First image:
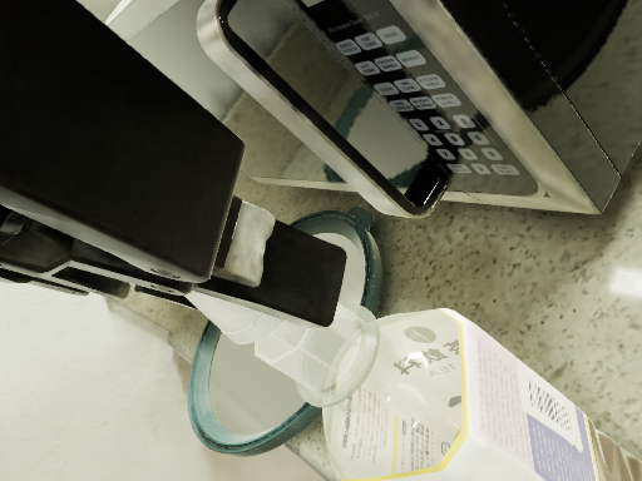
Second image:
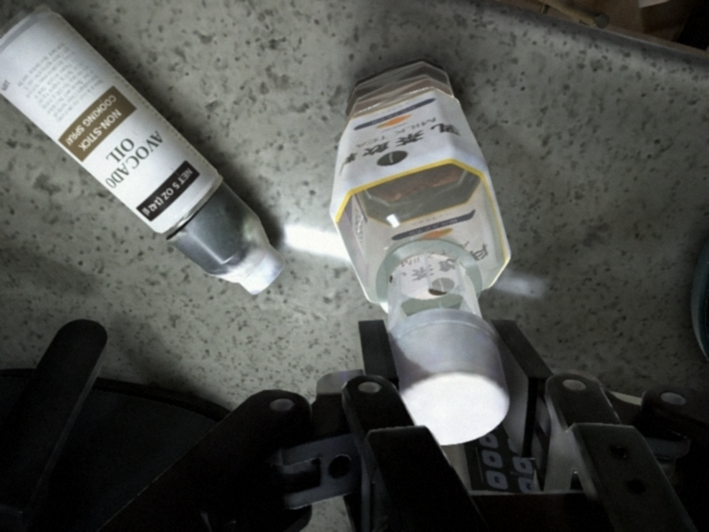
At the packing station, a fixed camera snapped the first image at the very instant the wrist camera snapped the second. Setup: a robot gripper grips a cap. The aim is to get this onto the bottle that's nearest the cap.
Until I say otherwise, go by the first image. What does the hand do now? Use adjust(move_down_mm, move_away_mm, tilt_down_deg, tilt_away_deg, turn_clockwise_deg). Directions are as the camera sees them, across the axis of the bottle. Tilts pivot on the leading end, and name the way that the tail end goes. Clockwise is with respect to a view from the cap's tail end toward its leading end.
adjust(2.9, -1.7, 10, -7, 0)
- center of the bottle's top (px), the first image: (285, 321)
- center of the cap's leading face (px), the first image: (272, 300)
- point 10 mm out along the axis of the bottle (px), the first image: (259, 304)
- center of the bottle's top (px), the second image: (434, 324)
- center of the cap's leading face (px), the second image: (438, 346)
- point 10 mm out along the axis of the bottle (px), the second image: (437, 345)
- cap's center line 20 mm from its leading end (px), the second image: (448, 407)
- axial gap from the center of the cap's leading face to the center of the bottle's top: 6 mm
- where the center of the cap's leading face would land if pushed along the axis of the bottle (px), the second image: (436, 333)
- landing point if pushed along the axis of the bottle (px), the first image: (288, 310)

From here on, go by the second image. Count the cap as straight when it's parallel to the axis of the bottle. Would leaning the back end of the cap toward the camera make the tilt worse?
No
